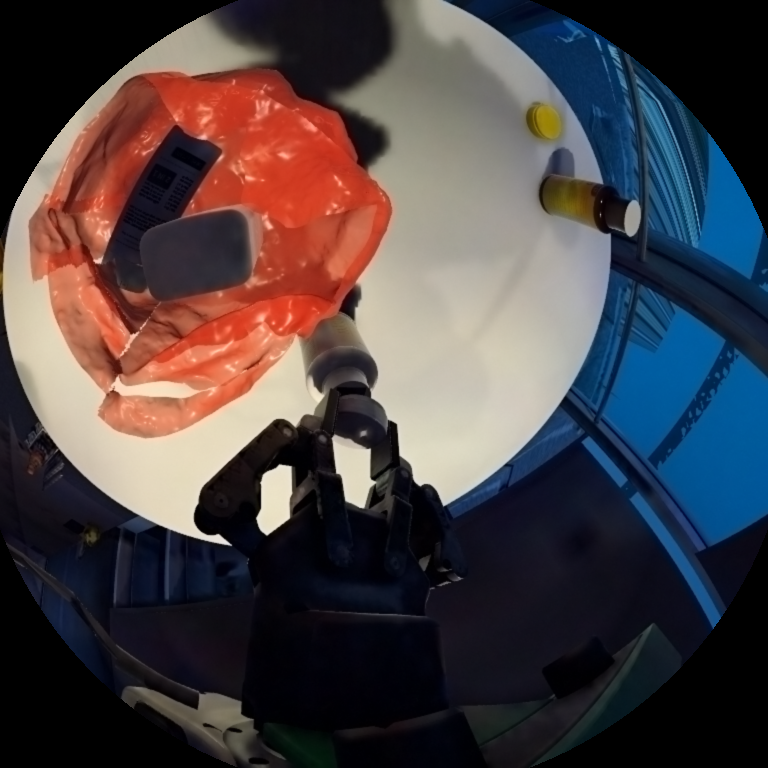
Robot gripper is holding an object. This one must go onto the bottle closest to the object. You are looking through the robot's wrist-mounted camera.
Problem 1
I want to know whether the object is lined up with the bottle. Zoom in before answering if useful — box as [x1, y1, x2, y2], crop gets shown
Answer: [300, 350, 400, 450]
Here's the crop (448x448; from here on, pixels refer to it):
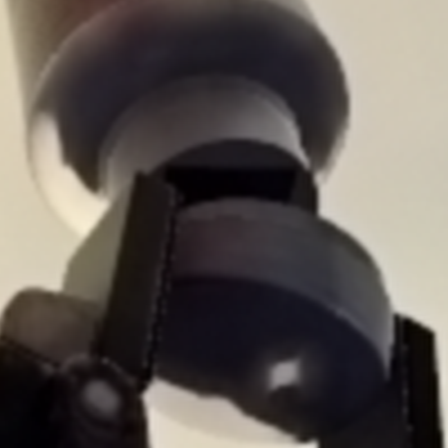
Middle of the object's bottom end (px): [262, 284]
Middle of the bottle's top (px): [220, 220]
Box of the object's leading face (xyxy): [143, 199, 385, 357]
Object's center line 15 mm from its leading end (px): [245, 366]
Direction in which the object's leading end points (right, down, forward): [0.10, -0.69, 0.71]
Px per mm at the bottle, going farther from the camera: 4.7
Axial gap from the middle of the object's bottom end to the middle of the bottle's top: 0.0148 m
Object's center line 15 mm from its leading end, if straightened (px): [289, 358]
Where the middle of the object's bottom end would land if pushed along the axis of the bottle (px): [238, 219]
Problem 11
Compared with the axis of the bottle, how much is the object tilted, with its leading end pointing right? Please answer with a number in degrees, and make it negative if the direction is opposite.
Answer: 25
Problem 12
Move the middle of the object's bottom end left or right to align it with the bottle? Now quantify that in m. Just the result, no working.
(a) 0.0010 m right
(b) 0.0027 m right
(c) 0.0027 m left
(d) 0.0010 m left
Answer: c
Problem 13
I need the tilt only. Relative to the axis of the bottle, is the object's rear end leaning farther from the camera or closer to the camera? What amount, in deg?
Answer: 0°
